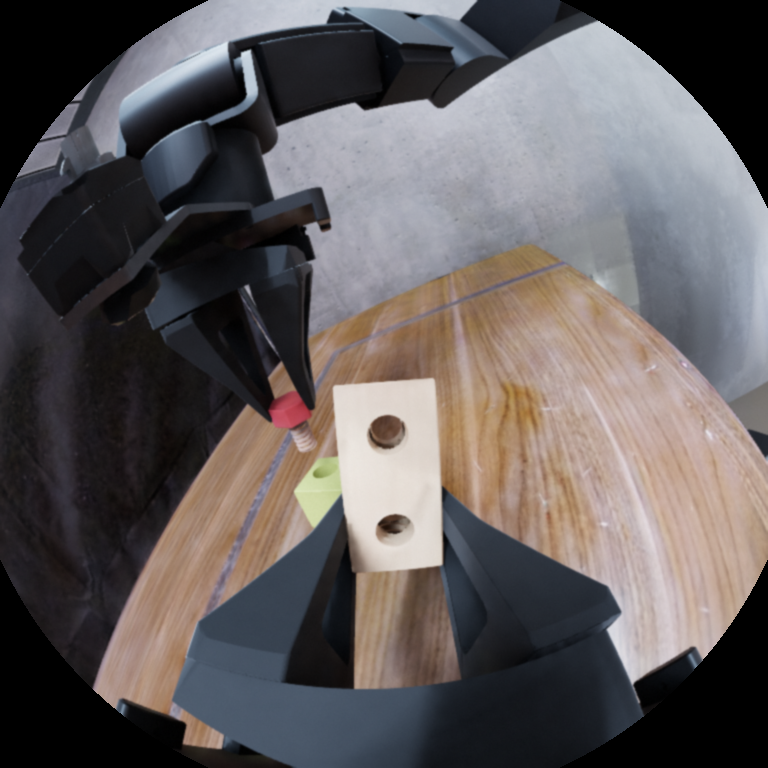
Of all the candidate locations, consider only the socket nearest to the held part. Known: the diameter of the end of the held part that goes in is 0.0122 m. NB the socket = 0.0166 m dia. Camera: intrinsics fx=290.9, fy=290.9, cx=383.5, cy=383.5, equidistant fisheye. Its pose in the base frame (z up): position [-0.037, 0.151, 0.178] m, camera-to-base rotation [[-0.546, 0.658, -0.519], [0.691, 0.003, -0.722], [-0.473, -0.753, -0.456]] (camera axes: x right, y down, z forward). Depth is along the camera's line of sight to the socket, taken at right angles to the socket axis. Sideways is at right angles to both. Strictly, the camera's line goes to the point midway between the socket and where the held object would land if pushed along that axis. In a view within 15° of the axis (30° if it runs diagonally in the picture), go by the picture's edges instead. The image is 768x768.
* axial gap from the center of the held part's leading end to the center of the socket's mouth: 19 mm
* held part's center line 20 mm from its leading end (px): [295, 419]
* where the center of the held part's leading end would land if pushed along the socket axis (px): [319, 472]
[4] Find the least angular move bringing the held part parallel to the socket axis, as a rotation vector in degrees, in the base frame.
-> [6, -5, 2]
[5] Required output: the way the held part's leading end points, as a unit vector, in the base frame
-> [0.24, -0.11, -0.96]
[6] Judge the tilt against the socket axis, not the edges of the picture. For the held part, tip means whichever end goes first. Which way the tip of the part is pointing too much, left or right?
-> It points too much to the right.
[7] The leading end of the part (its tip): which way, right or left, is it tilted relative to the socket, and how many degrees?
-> Right, 2°
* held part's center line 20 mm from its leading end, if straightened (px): [296, 417]
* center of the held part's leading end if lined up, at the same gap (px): [314, 445]
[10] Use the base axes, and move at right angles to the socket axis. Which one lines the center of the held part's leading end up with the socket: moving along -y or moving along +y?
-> +y
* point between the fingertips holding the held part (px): [293, 410]
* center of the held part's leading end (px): [308, 447]
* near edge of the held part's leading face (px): [310, 452]
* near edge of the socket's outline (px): [327, 476]
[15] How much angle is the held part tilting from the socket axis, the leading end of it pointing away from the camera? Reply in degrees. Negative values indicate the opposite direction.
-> 8
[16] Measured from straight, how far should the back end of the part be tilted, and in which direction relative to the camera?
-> 8°, away from the camera
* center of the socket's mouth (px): [325, 470]
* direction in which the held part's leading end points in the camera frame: [0.25, 0.89, 0.39]
